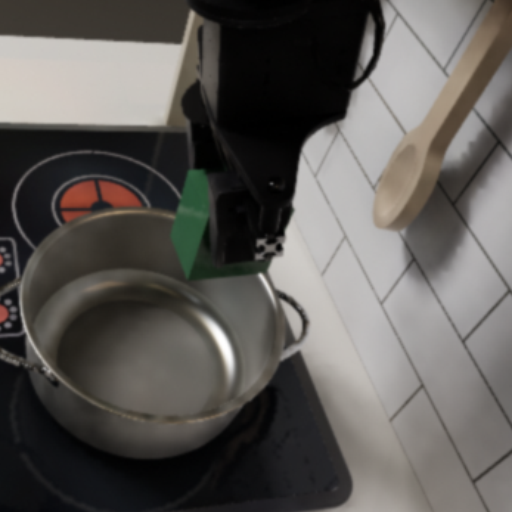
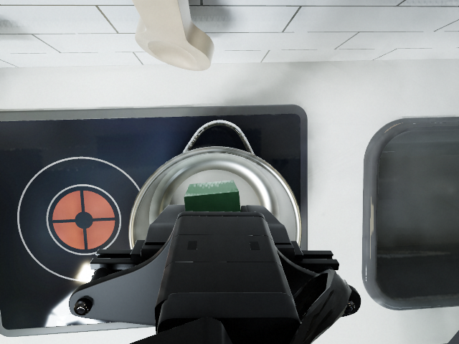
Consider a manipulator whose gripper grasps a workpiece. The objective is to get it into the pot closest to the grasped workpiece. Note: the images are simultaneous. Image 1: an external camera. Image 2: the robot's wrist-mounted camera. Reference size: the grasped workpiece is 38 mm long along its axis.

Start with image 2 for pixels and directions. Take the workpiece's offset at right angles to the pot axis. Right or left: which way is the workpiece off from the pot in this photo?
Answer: It's off to the left.

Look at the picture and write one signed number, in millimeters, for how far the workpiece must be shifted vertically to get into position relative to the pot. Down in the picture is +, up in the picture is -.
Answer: +22.5 mm
